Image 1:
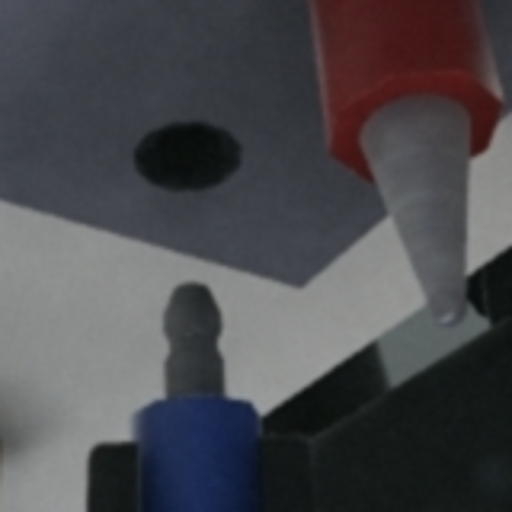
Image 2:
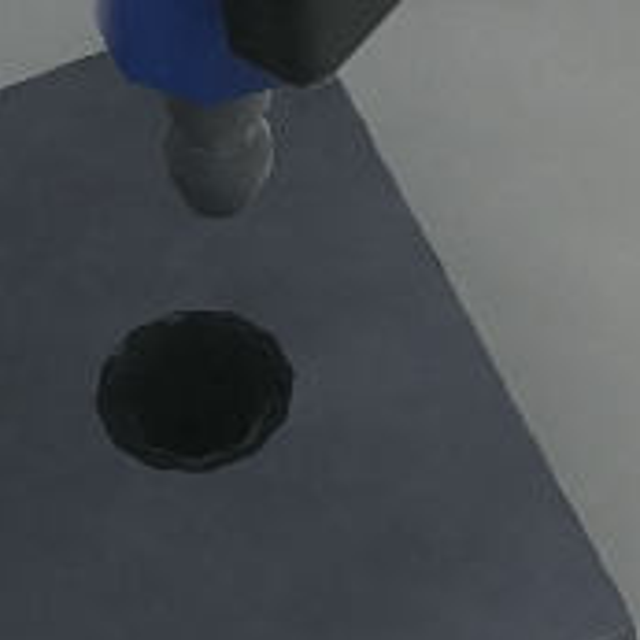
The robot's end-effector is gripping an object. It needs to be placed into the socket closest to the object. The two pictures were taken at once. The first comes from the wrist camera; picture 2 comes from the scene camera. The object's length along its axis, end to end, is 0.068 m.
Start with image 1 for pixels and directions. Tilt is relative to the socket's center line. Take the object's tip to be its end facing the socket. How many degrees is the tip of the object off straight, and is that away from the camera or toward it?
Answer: 8°, toward the camera

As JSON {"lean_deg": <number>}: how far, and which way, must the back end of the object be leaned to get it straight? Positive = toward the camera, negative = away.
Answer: {"lean_deg": 8}

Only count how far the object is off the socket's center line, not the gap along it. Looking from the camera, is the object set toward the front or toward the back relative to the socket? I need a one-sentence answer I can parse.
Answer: It is set toward the back.

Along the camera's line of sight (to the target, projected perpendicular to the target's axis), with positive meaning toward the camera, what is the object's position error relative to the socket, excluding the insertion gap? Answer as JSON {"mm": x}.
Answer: {"mm": -6}
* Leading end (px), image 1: [191, 288]
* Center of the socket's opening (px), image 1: [187, 158]
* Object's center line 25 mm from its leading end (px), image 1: [198, 467]
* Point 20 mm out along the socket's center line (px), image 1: [193, 277]
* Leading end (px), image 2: [218, 197]
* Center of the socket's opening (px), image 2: [194, 390]
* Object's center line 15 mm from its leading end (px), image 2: [214, 52]
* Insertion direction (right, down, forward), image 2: [0.09, 0.52, 0.85]
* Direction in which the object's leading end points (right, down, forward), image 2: [0.00, 0.62, 0.79]
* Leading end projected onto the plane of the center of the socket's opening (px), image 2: [243, 339]
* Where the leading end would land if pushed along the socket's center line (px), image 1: [186, 184]

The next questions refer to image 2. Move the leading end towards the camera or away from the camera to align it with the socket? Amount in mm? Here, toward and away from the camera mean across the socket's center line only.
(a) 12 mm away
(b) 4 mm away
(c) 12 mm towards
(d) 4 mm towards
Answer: d

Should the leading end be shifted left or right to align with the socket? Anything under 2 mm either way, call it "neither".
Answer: Left
